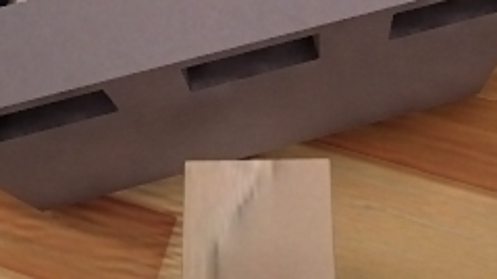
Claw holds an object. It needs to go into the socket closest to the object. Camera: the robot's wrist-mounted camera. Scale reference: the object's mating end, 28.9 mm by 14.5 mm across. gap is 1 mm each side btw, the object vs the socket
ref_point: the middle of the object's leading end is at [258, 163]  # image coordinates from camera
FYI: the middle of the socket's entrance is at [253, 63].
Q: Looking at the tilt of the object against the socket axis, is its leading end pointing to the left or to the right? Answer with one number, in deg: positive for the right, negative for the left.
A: 13
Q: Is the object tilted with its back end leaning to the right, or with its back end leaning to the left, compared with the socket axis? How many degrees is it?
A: Left, 13 deg
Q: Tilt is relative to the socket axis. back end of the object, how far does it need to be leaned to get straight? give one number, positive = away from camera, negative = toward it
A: -4°
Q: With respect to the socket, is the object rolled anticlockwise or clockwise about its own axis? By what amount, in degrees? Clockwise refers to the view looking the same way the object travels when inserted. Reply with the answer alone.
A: Clockwise, 2 deg
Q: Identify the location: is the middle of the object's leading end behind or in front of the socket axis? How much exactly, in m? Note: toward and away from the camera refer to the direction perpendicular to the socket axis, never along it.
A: In front, 0.0024 m
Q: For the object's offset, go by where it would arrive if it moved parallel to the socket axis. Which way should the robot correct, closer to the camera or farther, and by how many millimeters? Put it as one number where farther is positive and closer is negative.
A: +2.4 mm
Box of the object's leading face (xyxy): [184, 157, 330, 170]
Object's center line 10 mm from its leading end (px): [258, 216]
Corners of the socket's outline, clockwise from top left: [180, 69], [319, 33], [319, 58], [191, 92]
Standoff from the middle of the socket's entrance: 0.0219 m
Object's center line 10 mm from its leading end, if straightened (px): [269, 214]
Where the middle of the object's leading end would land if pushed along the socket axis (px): [234, 64]
